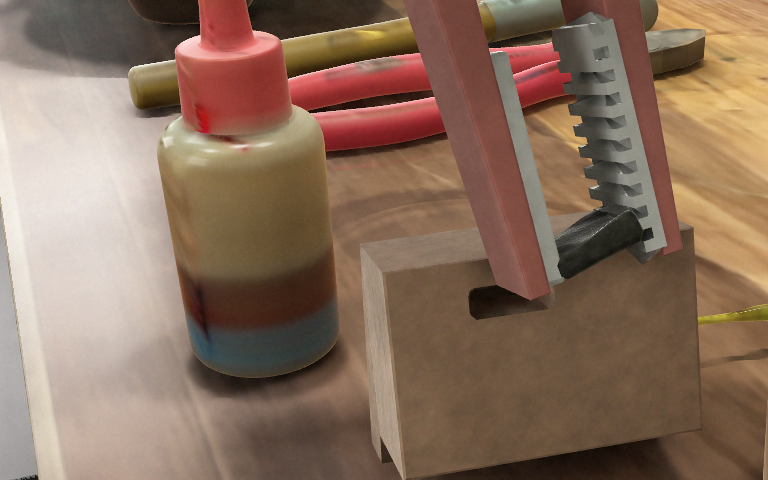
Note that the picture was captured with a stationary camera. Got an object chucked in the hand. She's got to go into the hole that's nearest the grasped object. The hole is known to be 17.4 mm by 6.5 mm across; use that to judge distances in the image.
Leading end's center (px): [565, 242]
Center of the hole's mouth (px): [512, 298]
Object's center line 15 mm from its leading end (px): [588, 246]
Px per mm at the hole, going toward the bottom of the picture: 5.0
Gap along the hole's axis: 0.0108 m
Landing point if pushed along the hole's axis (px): [548, 230]
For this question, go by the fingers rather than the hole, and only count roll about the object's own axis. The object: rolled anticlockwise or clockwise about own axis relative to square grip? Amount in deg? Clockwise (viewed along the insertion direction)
11° anticlockwise
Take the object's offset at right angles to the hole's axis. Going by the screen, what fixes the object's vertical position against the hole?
Bring it lower
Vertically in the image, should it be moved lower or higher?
Lower
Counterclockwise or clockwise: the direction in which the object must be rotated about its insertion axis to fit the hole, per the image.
clockwise
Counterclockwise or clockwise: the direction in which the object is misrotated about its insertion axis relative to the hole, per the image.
counterclockwise
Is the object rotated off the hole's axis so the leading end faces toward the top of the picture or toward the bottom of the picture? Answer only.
Down
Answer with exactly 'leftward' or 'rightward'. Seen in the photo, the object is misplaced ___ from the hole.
rightward
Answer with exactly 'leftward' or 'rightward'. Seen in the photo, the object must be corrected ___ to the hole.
leftward
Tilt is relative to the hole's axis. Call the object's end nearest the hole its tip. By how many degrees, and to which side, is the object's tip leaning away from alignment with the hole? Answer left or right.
3 degrees, right
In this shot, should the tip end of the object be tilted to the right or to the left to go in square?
It should be tilted to the left.
